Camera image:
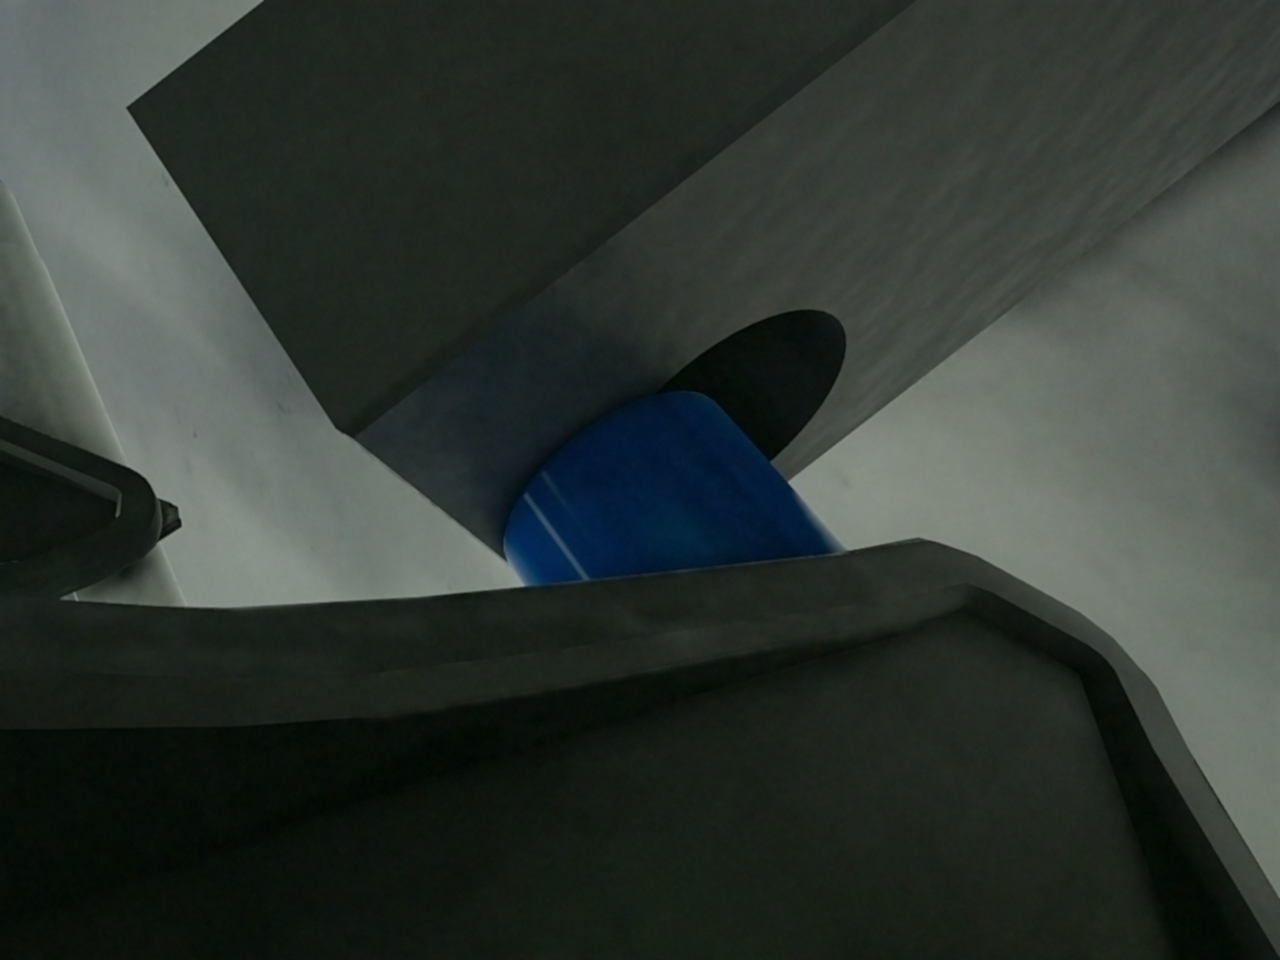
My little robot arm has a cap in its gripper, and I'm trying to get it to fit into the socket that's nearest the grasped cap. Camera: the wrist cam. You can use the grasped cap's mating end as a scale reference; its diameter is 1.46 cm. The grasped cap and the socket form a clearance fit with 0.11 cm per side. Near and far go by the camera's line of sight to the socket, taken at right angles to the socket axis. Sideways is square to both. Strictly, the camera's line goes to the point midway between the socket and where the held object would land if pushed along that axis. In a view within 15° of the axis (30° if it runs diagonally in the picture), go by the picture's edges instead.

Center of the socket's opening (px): (726, 423)
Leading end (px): (613, 483)
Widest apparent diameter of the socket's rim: 303 px
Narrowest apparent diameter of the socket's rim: 127 px
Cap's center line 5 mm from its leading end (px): (664, 551)
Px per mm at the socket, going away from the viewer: 7.6
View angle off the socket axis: 65 degrees
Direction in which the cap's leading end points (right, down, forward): [-0.55, -0.71, 0.44]
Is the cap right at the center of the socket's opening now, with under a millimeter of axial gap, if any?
Yes
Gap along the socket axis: 0.1 mm
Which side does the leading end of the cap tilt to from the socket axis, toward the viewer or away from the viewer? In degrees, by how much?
Away, 1 degree
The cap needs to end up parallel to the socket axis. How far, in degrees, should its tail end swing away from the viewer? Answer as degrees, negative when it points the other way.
1
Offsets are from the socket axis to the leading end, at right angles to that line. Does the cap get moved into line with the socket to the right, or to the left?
right
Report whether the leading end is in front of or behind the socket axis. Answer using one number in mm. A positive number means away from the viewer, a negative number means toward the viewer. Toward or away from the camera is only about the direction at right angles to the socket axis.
-3.3
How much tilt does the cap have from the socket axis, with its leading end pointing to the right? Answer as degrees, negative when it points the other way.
0
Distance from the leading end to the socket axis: 7.6 mm
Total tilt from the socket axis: 1 degree
